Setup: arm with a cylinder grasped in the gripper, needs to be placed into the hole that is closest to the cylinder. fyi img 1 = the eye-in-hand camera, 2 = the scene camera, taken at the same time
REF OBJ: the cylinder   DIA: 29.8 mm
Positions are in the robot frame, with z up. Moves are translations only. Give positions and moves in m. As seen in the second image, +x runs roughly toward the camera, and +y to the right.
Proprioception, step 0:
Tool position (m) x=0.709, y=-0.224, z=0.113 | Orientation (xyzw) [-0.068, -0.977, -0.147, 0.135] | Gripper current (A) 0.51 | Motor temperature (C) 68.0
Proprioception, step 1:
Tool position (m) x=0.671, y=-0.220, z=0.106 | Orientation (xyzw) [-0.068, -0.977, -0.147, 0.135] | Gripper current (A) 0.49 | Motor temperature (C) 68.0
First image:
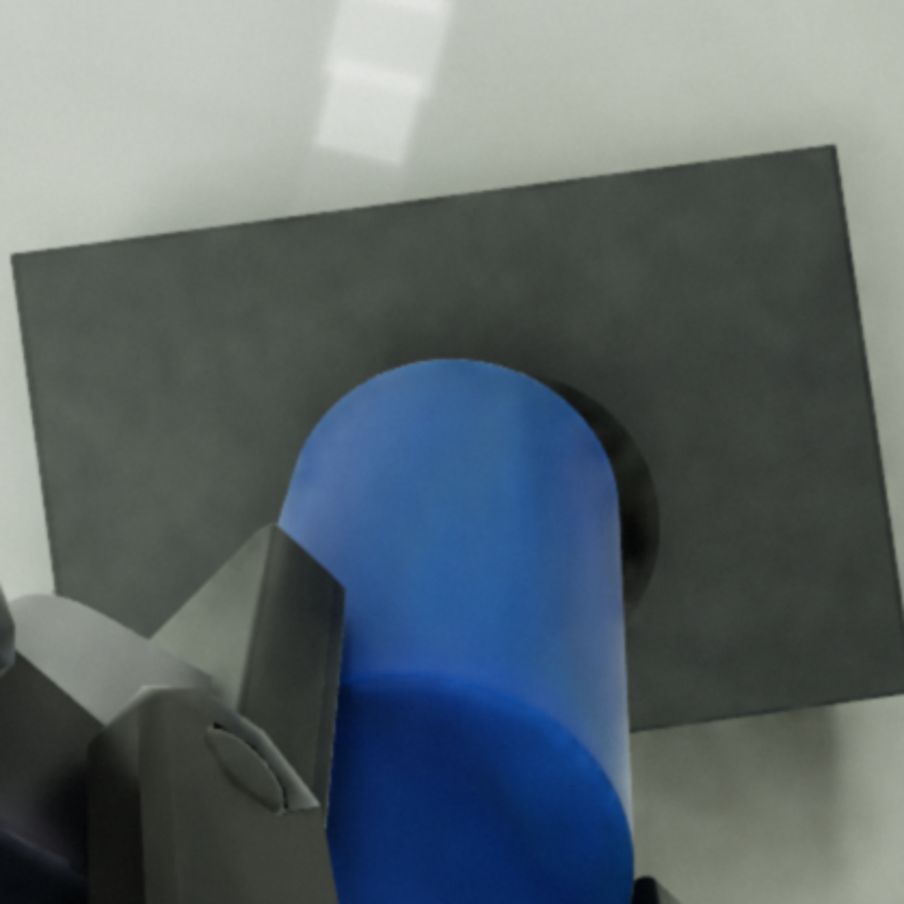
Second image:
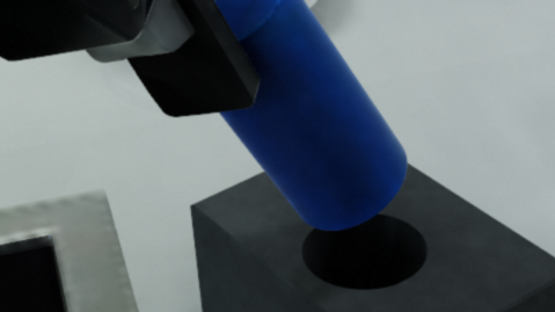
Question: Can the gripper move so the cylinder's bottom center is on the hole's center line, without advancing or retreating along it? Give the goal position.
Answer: x=0.675, y=-0.217, z=0.106
